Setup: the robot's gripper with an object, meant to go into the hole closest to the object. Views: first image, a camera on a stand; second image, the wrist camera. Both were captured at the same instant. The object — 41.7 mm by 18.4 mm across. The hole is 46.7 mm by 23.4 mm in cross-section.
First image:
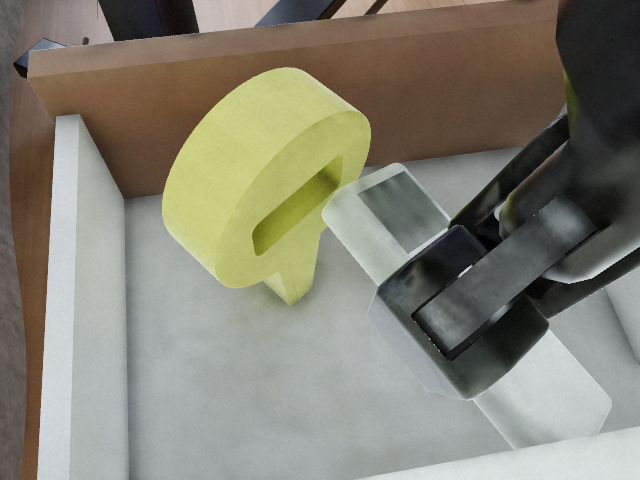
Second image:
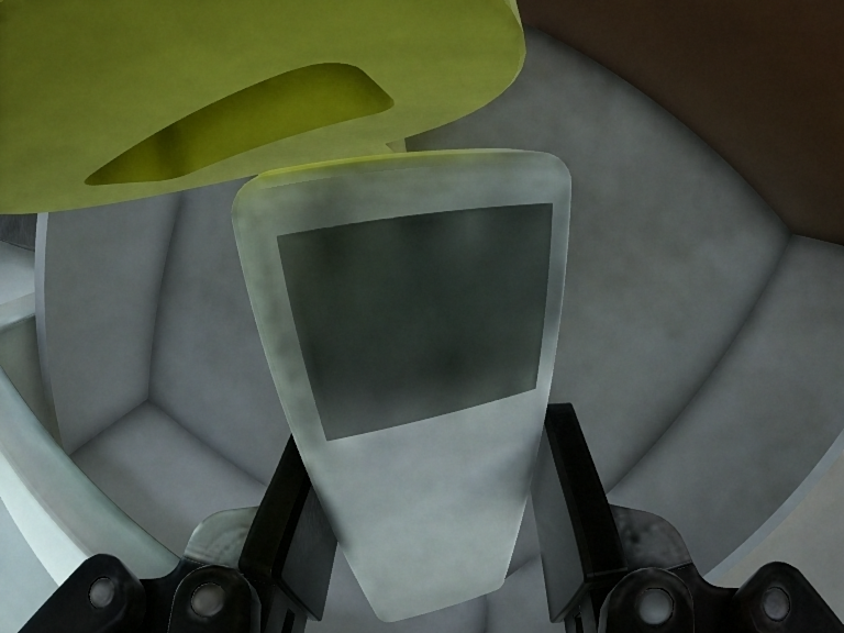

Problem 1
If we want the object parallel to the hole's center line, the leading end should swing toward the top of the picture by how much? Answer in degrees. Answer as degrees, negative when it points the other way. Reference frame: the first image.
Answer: -10
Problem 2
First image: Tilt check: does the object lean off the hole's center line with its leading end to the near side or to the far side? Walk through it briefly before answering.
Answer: If it were straight, the object would be seen about 71° from end-on
It's seen about 77° from end-on
Its rear end leans 77 - 71 = 6° to the far side, so its leading end points to the near side
So: near side
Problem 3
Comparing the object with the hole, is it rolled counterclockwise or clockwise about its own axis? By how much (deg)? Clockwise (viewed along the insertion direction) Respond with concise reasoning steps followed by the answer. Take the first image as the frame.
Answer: Across its leading end, its midline runs from [348, 197] to [369, 171]
Matched to the hole, that would run from [354, 194] to [363, 175]
So it's rolled about 26° clockwise
So: 26 deg clockwise
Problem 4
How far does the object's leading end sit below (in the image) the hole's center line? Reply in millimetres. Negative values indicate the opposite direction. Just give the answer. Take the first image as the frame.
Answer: -20.2
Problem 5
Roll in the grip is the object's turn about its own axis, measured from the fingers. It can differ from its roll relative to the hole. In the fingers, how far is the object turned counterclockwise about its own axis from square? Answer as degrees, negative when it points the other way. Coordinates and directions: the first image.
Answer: -20
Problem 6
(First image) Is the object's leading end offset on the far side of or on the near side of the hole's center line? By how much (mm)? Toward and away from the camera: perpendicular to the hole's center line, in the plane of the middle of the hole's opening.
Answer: 13.8 mm to the far side
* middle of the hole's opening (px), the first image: [299, 205]
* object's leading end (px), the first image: [358, 185]
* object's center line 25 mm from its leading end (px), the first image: [400, 233]
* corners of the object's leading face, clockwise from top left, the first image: [337, 186], [398, 158], [376, 183], [316, 213]
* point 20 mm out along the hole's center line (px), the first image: [338, 238]
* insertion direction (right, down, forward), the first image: [-0.72, -0.62, 0.31]
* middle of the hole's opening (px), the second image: [222, 137]
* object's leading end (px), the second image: [403, 154]
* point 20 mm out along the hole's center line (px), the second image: [244, 274]
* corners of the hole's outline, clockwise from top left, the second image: [73, 187], [343, 53], [402, 108], [173, 180]
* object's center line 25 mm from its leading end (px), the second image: [415, 330]
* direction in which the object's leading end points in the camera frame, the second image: [-0.06, -0.89, -0.46]
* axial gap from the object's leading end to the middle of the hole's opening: 8.3 mm
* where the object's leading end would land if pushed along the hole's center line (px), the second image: [394, 92]
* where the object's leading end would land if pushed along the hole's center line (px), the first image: [343, 172]
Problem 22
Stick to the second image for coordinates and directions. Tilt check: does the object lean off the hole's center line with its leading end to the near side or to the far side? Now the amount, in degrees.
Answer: 12 deg to the near side
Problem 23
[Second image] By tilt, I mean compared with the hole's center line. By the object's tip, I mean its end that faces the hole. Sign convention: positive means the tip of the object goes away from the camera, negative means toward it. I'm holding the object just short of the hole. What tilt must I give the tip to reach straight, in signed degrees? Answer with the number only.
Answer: 12
